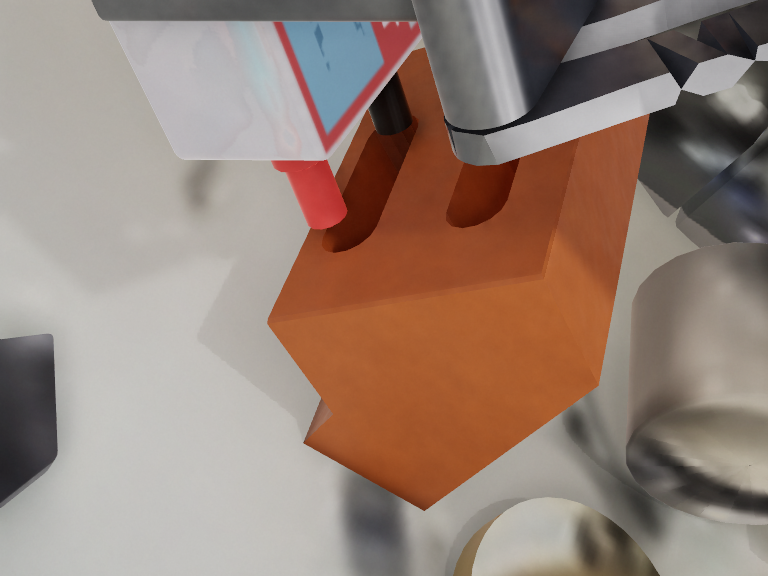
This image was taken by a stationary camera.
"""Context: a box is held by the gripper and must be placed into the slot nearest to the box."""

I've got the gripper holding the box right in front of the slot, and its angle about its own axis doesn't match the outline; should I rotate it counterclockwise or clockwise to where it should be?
Rotate it 9° counterclockwise.
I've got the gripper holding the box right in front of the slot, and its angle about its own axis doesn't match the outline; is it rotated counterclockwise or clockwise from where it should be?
It's rotated 9° clockwise from where it should be.
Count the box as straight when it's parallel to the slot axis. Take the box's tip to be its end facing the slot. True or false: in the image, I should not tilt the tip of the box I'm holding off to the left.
True
